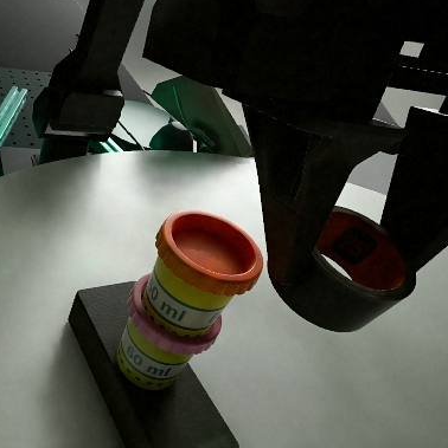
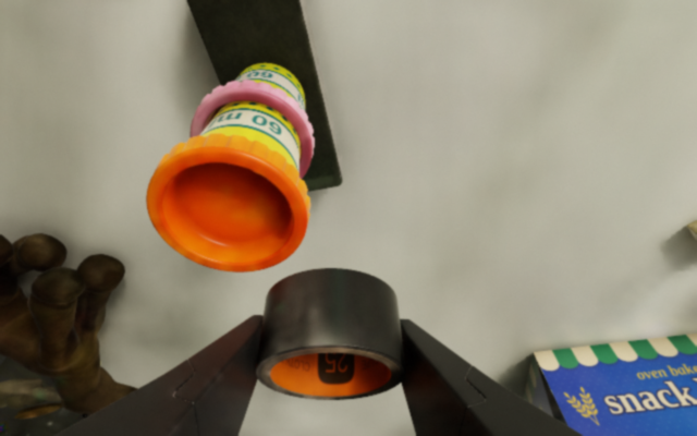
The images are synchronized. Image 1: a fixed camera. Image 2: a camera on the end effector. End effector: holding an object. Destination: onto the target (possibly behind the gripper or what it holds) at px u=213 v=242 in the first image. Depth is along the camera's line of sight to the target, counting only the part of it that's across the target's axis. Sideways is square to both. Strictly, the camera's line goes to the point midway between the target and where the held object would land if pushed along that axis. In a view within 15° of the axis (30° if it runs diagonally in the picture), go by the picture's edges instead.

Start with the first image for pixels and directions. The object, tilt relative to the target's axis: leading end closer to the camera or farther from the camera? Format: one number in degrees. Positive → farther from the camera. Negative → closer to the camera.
7

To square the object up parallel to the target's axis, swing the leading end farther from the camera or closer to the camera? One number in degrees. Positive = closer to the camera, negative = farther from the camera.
7

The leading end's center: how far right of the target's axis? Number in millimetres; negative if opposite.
46

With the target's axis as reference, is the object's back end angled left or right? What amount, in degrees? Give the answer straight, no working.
6 degrees right

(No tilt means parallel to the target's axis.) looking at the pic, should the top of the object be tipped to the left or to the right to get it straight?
left
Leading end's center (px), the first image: (317, 283)
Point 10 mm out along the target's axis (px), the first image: (221, 226)
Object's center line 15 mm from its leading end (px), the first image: (340, 263)
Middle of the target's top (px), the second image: (228, 219)
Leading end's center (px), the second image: (331, 304)
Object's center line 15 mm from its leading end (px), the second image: (330, 344)
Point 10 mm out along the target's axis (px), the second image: (221, 240)
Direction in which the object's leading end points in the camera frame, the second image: [0.00, -0.74, 0.68]
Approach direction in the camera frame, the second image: [-0.03, -0.62, 0.78]
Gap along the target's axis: 8 mm
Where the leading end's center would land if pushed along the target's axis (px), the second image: (331, 286)
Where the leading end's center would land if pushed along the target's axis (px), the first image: (307, 295)

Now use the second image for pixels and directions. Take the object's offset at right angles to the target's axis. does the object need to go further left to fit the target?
yes

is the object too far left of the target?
no
